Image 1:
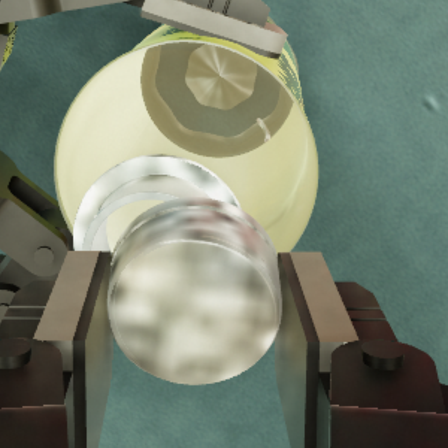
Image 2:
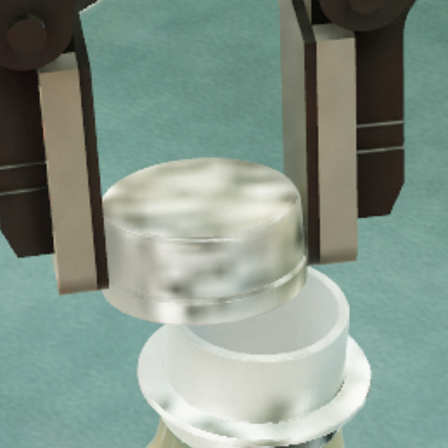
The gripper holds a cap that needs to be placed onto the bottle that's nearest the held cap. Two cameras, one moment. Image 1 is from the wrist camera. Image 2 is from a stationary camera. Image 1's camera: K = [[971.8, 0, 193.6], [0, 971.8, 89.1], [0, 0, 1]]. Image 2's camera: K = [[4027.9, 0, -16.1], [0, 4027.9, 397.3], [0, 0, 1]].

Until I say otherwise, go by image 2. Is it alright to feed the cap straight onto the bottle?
No. Tilt the cap's rear end 5° to the right and 9° nearer to the camera, pivoting on its leading end. Shift the cap 7.4 mm to the right and 1.3 mm further from the camera. Then guide it straight on.
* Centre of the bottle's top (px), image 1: (152, 261)
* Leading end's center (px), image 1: (194, 272)
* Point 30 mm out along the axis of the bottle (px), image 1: (128, 335)
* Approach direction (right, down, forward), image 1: [0.07, -0.17, 0.98]
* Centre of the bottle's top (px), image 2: (258, 305)
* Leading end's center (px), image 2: (204, 279)
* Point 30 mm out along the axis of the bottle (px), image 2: (267, 119)
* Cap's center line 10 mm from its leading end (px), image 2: (199, 212)
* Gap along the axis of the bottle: 4.8 mm
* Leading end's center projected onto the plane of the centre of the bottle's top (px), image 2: (203, 309)
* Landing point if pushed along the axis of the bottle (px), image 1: (196, 262)

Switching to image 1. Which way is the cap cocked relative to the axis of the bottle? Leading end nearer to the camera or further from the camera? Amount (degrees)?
Nearer, 9°

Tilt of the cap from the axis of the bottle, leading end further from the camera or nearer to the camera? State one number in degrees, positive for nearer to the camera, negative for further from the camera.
9
